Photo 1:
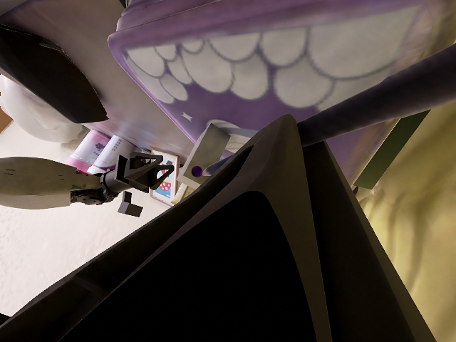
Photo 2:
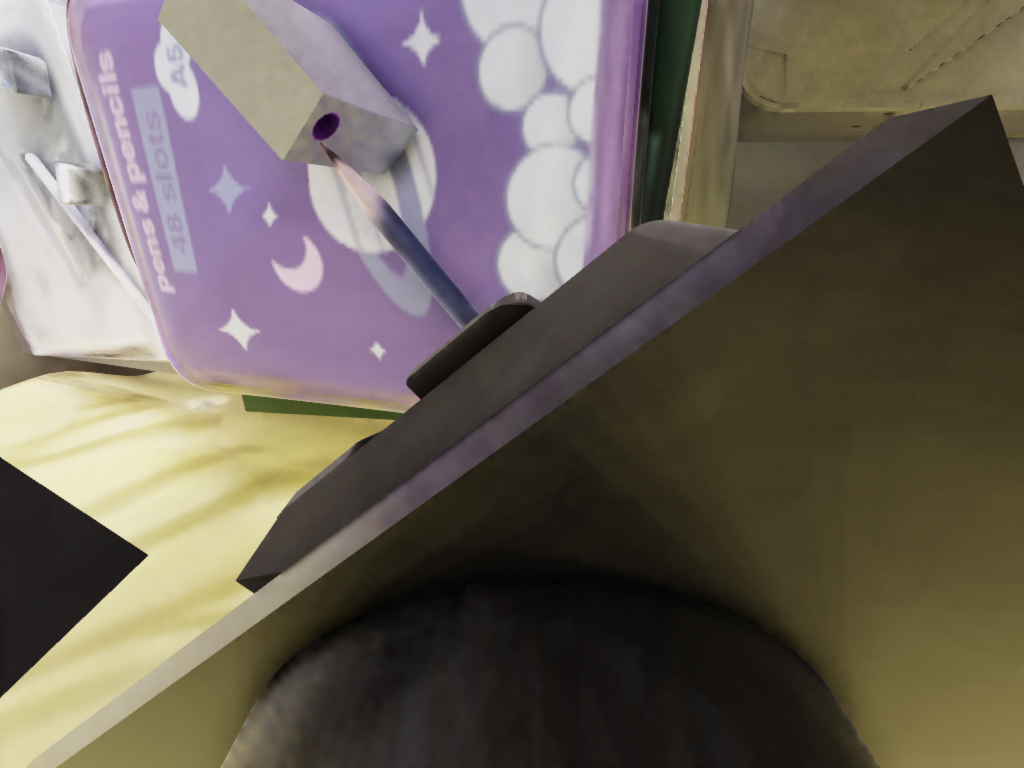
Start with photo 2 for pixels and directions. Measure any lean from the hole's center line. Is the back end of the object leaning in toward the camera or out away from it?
away

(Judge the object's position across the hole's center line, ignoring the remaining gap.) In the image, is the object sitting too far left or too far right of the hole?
Left

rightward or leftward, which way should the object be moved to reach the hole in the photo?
rightward

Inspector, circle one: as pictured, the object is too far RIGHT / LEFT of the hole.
Left
